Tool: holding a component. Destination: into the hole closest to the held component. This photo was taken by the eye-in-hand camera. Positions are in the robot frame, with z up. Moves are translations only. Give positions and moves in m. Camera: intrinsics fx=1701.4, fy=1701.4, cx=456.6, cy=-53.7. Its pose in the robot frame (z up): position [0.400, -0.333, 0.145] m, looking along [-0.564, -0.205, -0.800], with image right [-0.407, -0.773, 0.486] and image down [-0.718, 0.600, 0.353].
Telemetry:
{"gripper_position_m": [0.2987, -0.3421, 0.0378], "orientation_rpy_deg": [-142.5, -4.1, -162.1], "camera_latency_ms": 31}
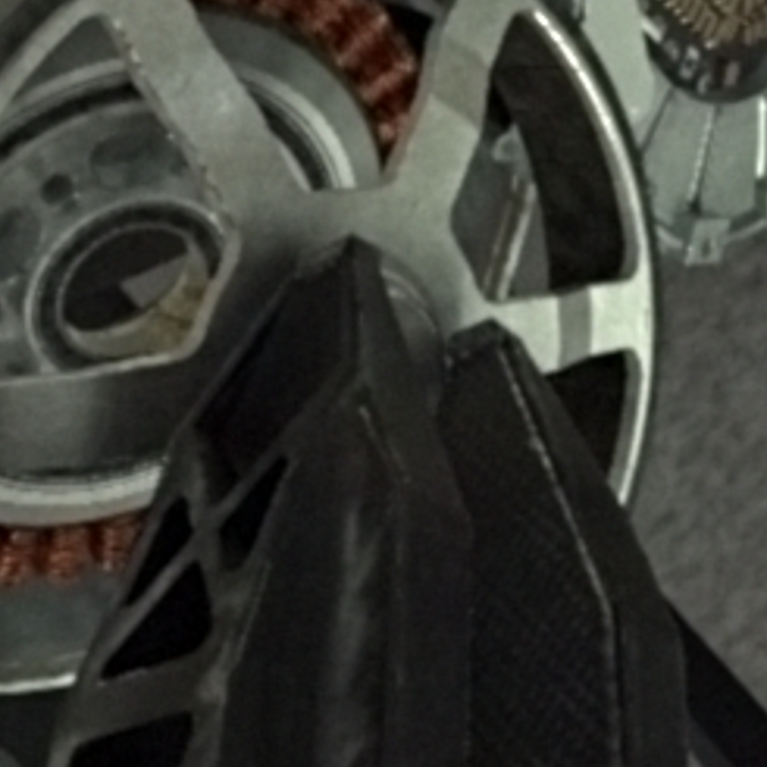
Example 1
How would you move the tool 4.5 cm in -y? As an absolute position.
[0.2987, -0.3871, 0.0378]
